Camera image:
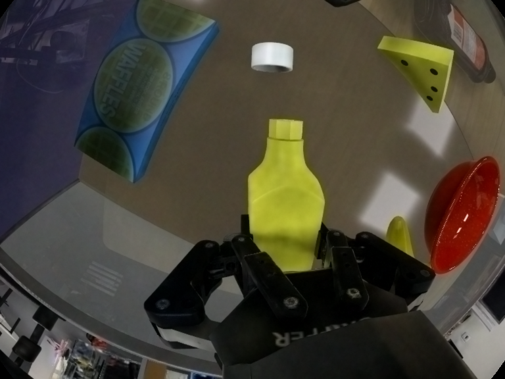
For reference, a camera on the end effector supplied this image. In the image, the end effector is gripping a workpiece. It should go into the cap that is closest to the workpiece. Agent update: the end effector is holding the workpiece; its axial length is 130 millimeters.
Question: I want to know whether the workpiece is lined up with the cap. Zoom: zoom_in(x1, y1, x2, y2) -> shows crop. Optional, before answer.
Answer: zoom_in(200, 30, 410, 240)
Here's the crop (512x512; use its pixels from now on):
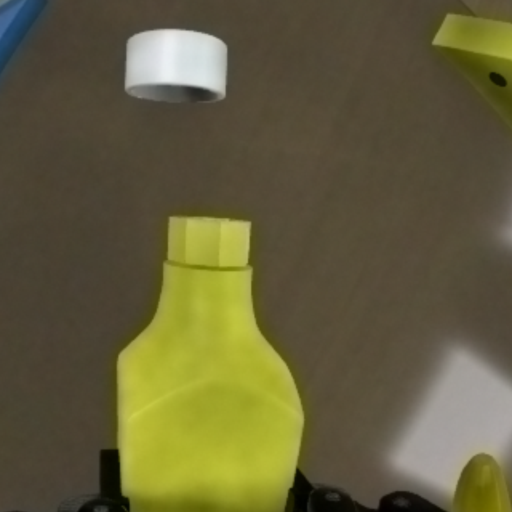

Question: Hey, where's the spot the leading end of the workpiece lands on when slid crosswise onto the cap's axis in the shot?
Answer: [170, 215]

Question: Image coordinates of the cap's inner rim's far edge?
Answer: [176, 101]

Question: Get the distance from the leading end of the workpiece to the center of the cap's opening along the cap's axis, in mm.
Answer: 33.6

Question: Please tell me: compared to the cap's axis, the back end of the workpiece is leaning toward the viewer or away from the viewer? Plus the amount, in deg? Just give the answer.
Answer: 0.1° toward

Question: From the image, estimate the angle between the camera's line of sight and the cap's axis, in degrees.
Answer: 78.9

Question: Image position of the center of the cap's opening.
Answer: [175, 93]

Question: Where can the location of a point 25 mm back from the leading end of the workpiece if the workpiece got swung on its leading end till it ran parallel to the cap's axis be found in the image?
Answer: [204, 310]

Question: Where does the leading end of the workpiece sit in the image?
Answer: [210, 218]

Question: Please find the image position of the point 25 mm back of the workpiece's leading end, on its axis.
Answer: [206, 311]

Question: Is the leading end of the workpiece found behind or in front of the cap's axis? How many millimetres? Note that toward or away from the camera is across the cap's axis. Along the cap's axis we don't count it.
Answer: Unclear from this view: probably between 8.0 mm in front and 2.0 mm behind. I'd look again from closer, or from another side.

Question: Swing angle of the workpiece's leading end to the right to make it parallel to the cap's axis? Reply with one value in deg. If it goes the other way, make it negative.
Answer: 0.9

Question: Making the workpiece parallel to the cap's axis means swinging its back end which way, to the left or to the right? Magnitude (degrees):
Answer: 0.9° left

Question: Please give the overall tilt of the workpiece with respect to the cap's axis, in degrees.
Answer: 0.9
